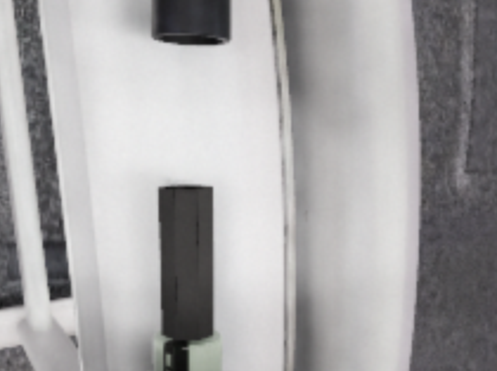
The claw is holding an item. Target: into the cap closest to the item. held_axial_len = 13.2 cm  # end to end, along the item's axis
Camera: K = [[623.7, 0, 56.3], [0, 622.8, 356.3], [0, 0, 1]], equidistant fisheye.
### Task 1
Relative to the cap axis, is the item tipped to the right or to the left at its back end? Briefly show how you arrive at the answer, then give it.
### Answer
Leading end at (185, 186)
30 mm back along its center line: (187, 309)
If it were straight, that would be at (177, 308)
The difference has a component of 10.2 px to the right
At about 4.04 px/mm, that's 10.2 / 4.04 = 2.5 mm
Its back end leans asin(2.5 / 30) = 5° that way, so its leading end points to the left
=> Right
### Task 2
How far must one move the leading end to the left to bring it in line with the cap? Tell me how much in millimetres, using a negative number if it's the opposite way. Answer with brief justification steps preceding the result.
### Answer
Leading end at (185, 186), cap at (190, 40)
Gap along the axis ≈ 35.5 mm
Pushed straight in, it lands at (190, 38)
Its miss has a component of 0.3 px to the left
Scale that way ≈ 4.29 px/mm
Offset = 0.3 / 4.29 = 0.1 mm
=> -0.1
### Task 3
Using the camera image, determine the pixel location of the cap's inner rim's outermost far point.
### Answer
(190, 44)
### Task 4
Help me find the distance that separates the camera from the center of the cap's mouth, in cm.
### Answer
15.3 cm
